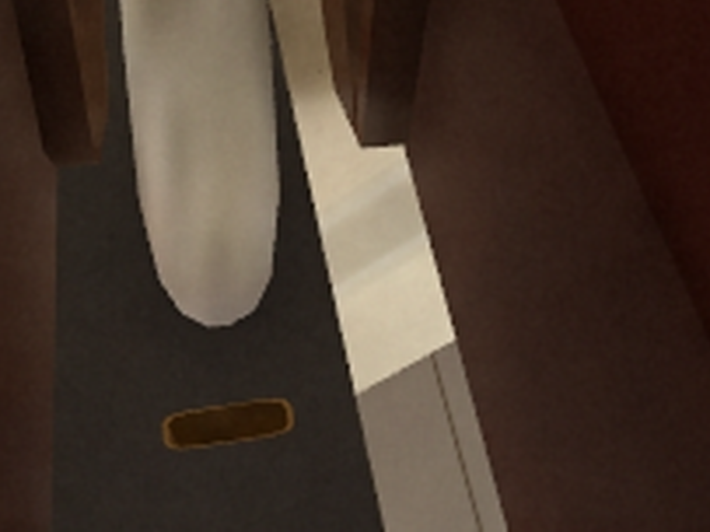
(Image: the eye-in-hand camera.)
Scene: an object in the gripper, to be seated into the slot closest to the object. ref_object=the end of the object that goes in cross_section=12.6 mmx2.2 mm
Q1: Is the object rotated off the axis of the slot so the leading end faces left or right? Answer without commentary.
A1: left
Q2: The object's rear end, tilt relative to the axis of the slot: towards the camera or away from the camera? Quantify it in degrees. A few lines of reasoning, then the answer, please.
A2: Leading end at (218, 319)
30 mm back along its center line: (200, 75)
If it were straight, that would be at (163, 147)
The difference has a component of 56.8 px away from the camera
At about 11.87 px/mm, that's 56.8 / 11.87 = 4.8 mm
Its rear end leans asin(4.8 / 30) = 9° that way, so its leading end points towards the camera
Answer: away, 9°
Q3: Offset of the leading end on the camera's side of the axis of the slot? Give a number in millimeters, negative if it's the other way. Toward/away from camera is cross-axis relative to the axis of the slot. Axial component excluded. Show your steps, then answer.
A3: Leading end at (218, 319), slot at (227, 423)
Gap along the axis ≈ 29.5 mm
Pushed straight in, it lands at (258, 444)
Its miss has a component of 32.7 px towards the camera
Scale that way ≈ 11.48 px/mm
Offset = 32.7 / 11.48 = 2.8 mm
Answer: 2.8
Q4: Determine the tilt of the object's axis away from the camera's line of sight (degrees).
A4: 33°
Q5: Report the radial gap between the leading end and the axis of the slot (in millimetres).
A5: 3.8 mm
